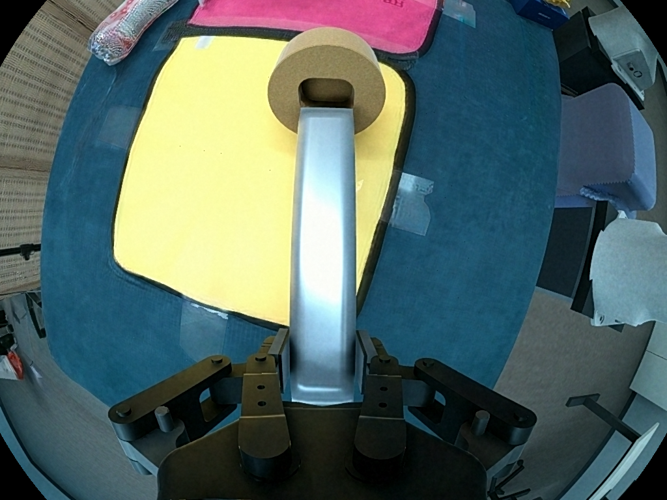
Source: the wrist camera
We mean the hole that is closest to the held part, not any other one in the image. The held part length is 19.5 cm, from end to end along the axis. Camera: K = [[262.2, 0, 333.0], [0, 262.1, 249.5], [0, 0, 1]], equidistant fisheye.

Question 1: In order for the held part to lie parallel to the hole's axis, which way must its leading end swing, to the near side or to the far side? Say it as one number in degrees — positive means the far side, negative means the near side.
18

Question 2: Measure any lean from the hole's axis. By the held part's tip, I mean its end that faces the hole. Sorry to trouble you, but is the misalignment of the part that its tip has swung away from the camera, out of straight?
No

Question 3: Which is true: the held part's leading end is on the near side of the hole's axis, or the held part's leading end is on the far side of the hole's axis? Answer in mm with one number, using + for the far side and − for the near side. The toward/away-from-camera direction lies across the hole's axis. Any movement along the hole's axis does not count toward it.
8

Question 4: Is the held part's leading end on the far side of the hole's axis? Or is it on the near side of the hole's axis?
Far side
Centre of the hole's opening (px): [326, 97]
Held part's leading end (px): [326, 107]
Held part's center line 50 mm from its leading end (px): [325, 169]
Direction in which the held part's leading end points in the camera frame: [0.01, -0.99, 0.14]
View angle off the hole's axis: 31°
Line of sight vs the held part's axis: 51°
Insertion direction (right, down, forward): [0.00, -0.90, 0.43]
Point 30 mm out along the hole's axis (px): [325, 122]
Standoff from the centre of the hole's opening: 2 mm
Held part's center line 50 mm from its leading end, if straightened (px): [325, 155]
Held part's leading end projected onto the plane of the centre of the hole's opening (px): [327, 106]
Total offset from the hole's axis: 8 mm
